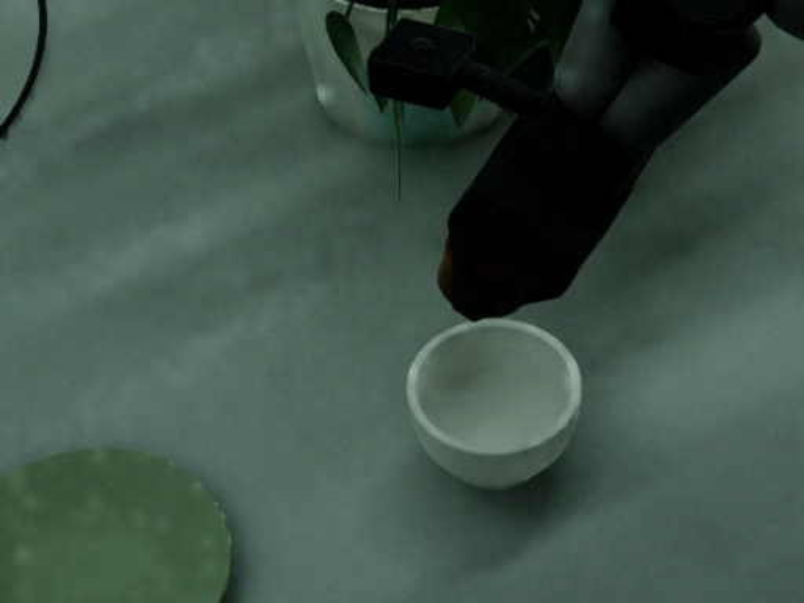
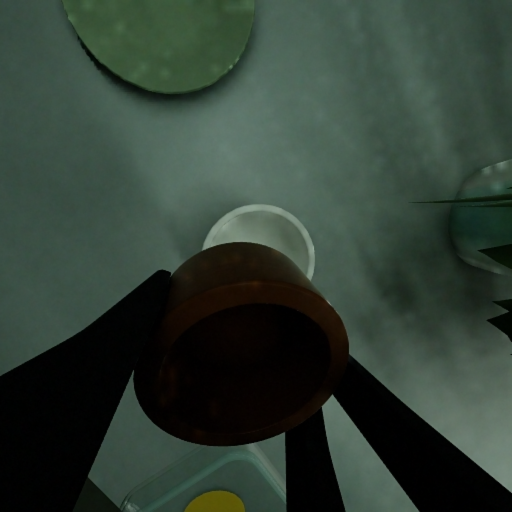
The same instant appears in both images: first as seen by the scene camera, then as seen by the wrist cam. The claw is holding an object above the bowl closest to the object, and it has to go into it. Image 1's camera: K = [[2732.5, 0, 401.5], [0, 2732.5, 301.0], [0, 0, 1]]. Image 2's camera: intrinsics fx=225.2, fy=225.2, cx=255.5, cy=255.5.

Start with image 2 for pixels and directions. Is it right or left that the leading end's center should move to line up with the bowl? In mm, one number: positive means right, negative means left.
+24.4
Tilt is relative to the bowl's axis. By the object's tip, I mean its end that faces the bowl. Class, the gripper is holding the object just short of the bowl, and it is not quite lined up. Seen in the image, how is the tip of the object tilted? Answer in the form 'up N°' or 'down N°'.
up 13°
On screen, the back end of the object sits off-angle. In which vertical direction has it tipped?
Down
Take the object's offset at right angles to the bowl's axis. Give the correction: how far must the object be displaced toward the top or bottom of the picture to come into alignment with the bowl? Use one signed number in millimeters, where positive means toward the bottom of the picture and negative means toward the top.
+5.8 mm
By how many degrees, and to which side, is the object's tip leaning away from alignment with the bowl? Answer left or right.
3 degrees, left
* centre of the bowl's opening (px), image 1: (494,384)
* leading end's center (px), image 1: (482,285)
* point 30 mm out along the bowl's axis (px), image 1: (493,349)
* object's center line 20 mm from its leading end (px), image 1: (490,258)
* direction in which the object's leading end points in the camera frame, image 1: [-0.18, 0.68, 0.71]
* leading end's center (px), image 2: (238,310)
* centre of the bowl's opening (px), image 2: (259,263)
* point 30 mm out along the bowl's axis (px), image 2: (266,271)
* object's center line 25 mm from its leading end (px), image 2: (249,374)
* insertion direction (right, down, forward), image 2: [-0.13, -0.15, 0.98]
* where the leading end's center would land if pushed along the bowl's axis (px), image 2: (230,257)
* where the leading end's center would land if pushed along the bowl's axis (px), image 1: (485,419)
